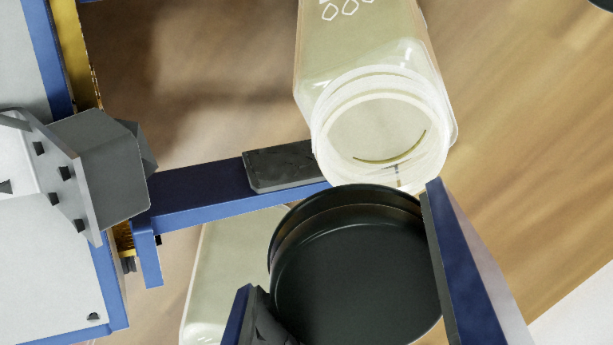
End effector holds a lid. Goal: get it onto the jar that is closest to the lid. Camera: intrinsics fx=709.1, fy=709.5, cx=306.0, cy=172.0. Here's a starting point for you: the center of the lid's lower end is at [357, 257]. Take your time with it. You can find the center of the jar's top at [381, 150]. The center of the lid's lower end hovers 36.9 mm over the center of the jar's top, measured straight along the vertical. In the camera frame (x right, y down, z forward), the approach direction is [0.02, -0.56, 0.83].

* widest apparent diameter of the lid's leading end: 180 px
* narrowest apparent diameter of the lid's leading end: 140 px
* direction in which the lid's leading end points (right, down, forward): [-0.02, -0.53, 0.85]
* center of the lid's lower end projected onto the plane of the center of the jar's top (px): [351, 168]

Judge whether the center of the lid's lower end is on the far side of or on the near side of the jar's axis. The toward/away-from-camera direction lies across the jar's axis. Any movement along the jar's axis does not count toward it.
far side

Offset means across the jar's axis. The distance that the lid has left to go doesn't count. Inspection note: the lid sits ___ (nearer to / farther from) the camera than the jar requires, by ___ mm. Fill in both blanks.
Farther from, 4.7 mm

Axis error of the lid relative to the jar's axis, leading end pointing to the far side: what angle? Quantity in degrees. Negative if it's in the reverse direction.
1

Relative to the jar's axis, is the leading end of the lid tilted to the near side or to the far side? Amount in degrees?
far side, 1 deg

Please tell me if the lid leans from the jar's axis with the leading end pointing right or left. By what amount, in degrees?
left, 2 deg

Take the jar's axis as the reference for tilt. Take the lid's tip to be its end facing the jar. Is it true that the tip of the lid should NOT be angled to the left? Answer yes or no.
yes
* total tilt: 3 deg
